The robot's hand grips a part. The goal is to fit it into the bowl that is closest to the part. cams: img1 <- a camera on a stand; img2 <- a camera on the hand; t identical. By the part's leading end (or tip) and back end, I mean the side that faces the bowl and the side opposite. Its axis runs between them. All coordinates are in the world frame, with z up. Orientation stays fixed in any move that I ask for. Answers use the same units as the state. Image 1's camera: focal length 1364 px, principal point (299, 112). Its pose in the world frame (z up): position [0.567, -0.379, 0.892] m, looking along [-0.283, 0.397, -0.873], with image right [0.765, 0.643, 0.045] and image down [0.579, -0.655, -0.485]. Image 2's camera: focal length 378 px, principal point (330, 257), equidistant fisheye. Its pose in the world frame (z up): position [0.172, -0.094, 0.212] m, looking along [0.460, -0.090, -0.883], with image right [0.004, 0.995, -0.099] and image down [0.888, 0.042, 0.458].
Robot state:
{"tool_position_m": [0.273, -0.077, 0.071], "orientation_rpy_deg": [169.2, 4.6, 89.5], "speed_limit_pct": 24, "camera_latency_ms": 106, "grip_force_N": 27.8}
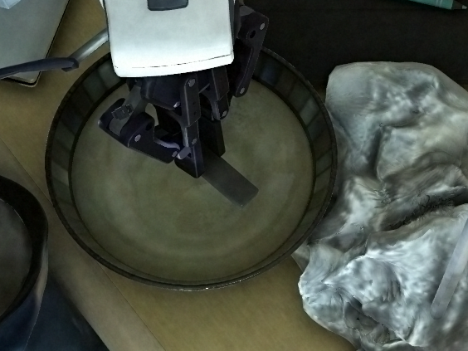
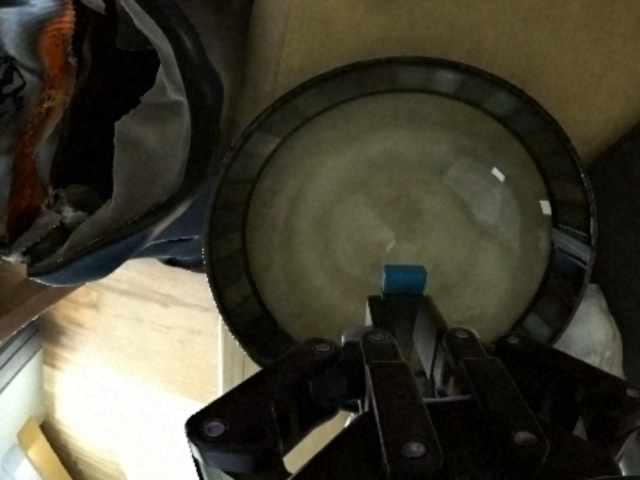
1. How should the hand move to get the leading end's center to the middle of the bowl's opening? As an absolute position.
[0.253, -0.073, 0.063]
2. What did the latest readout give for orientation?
[169.2, 4.6, 89.5]
